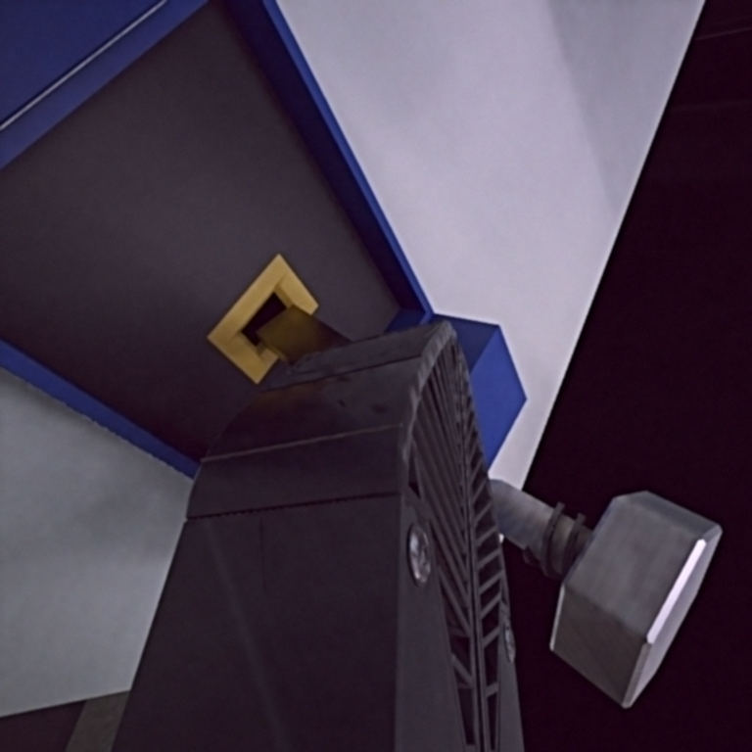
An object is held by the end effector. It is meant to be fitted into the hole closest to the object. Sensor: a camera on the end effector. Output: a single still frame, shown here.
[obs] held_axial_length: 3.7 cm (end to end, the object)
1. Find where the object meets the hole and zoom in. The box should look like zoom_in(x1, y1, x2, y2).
zoom_in(210, 230, 390, 410)
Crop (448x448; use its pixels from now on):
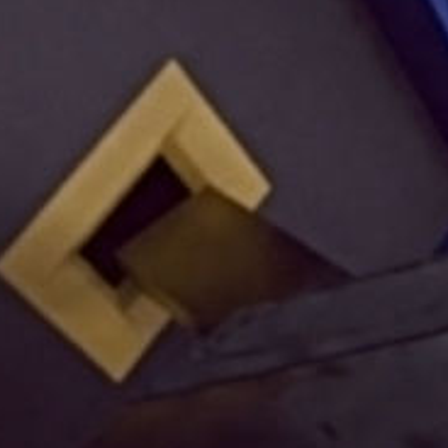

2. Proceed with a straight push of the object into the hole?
Not yet. Swing the object's rear end 11° toward the top of the picture and 4° to the far side, pivoting on its leading end. Turn it 9° counterclockwise, as seen from its rear end. Move the object 2 mm to the near side. Then slide it straight in.

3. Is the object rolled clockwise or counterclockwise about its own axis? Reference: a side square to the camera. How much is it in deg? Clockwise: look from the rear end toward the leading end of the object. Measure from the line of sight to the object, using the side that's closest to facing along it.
Clockwise, 21°

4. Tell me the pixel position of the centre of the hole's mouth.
(146, 223)

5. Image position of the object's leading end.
(171, 235)

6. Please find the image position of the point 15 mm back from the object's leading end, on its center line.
(253, 291)

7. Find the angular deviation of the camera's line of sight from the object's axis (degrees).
34°

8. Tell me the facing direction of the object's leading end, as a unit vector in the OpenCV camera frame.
[-0.62, -0.40, 0.68]

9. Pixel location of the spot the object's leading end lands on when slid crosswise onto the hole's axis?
(154, 226)
